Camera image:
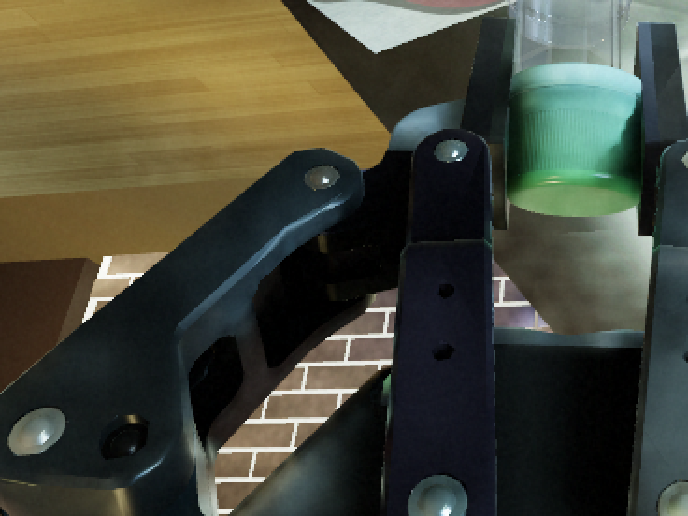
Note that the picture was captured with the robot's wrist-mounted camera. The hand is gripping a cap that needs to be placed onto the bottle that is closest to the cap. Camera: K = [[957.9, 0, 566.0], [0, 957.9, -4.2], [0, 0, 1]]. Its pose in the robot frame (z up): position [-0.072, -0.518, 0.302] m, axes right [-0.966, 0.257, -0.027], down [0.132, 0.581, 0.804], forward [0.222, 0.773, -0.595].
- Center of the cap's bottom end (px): (576, 88)
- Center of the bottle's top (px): (566, 74)
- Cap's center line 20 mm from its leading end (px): (572, 198)
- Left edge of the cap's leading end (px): (505, 86)
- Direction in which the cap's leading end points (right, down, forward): [0.03, -0.89, 0.45]
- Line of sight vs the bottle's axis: 58°
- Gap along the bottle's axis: 2.6 mm
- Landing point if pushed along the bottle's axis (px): (576, 76)
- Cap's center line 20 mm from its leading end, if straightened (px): (573, 191)
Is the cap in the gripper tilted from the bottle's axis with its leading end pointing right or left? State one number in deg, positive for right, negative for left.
0
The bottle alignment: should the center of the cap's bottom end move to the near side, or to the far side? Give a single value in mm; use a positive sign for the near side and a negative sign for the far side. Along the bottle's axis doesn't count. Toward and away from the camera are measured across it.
0.8
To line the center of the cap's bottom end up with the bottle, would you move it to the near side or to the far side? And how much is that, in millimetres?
Near side, 0.8 mm
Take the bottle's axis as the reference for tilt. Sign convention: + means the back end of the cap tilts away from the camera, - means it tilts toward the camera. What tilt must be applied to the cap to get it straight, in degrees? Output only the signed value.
-10
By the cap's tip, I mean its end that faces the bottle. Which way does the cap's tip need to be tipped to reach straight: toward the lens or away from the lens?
Away from the lens, by 10°.
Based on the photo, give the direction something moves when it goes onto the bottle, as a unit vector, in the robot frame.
[0.00, 0.00, -1.00]
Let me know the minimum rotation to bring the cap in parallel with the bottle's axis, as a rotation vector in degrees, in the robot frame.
[9, -3, 0]
